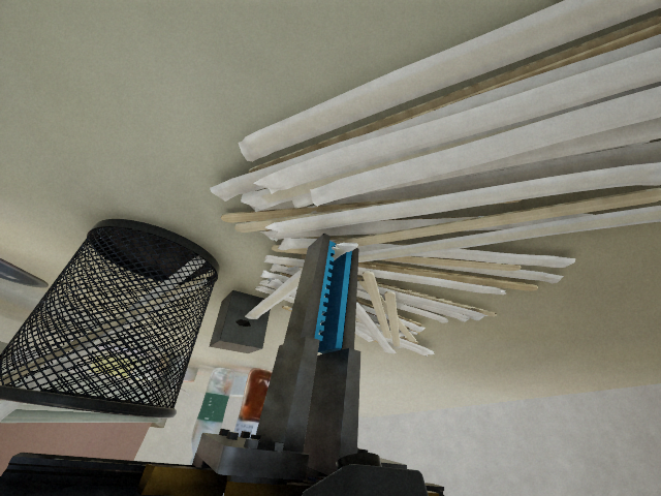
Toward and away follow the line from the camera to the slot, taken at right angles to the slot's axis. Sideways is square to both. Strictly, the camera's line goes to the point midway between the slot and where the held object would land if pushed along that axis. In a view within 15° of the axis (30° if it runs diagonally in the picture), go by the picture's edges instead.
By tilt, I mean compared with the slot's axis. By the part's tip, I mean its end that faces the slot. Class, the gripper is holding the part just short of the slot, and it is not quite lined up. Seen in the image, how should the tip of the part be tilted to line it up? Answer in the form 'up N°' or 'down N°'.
up 2.1°
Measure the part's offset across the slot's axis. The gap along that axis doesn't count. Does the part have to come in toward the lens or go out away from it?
in
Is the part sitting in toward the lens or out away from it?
out
